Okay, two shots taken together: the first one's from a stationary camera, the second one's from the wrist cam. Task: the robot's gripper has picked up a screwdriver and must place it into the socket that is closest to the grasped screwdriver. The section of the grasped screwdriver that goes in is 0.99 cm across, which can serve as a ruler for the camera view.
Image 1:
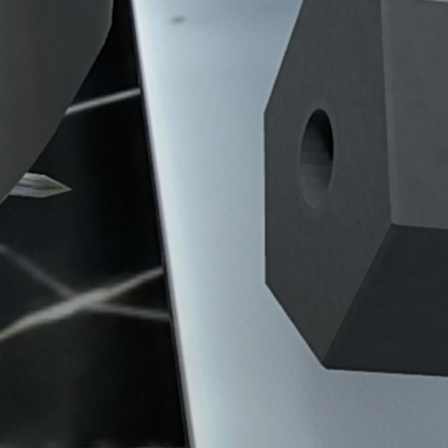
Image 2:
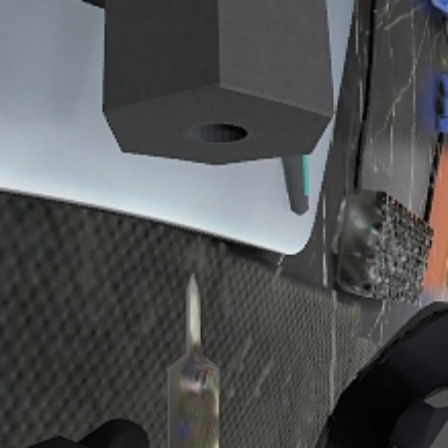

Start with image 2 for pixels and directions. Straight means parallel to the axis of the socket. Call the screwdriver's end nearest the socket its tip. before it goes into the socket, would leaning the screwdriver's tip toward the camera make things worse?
no
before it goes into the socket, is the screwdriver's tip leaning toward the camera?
no
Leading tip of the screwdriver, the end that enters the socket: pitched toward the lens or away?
Away
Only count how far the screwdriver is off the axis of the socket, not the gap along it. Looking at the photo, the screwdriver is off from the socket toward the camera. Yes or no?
No
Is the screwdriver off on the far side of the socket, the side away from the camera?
Yes
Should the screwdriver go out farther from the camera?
No
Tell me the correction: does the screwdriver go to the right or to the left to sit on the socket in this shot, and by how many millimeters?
To the right, 5 millimeters
